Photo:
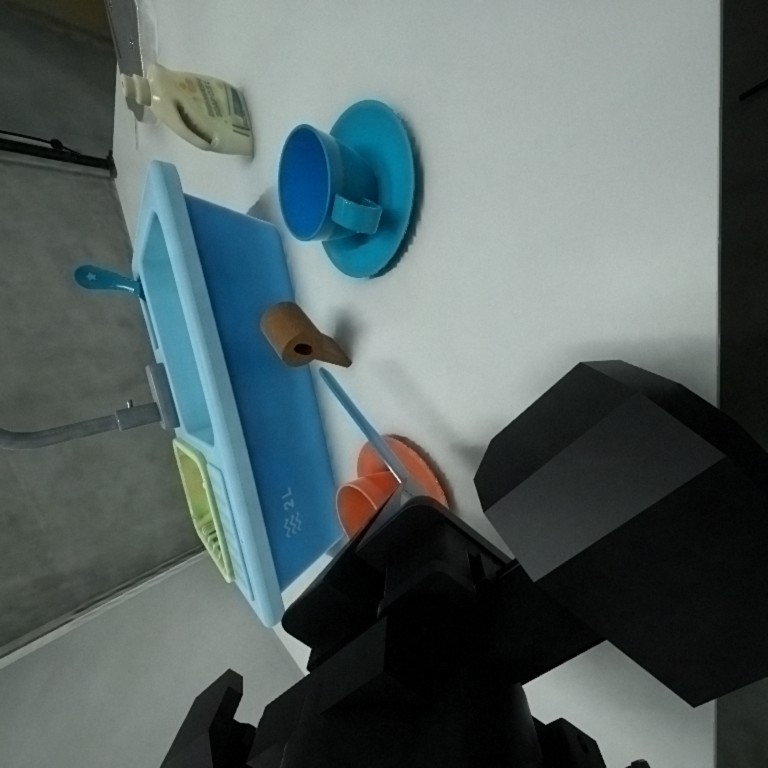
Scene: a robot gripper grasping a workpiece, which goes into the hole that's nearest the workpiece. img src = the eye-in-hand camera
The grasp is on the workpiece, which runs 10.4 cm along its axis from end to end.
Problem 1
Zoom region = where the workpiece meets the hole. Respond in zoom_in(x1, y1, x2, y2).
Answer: zoom_in(240, 280, 380, 420)
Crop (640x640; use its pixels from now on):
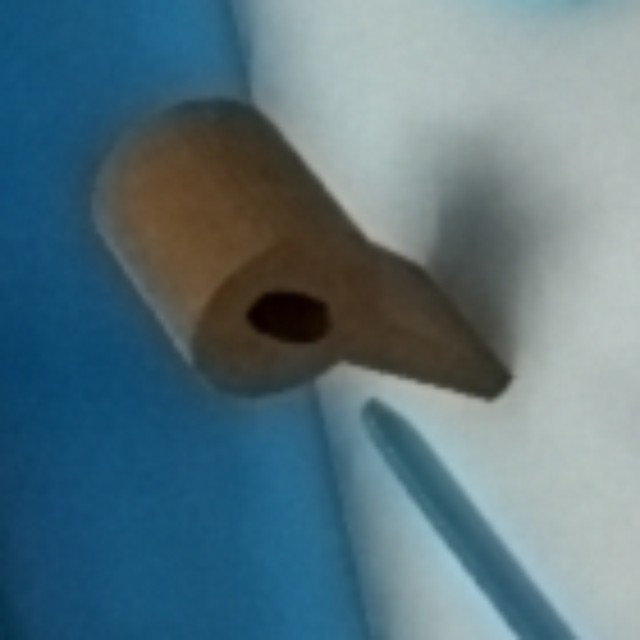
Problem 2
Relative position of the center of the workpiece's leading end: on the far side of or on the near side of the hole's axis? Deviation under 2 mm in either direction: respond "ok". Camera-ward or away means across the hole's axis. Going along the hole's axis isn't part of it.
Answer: near side
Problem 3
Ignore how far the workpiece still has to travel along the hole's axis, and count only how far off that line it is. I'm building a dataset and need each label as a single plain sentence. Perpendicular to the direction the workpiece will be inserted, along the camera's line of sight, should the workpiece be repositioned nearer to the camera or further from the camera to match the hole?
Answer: It should be repositioned further from the camera.
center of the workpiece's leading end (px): (372, 403)
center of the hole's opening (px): (293, 317)
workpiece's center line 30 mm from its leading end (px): (494, 565)
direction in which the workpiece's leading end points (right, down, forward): [-0.60, -0.72, 0.35]
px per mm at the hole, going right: 6.7
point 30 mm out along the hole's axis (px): (395, 453)
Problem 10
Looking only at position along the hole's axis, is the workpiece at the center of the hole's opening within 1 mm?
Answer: no
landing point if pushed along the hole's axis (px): (280, 282)
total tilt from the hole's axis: 4.7°
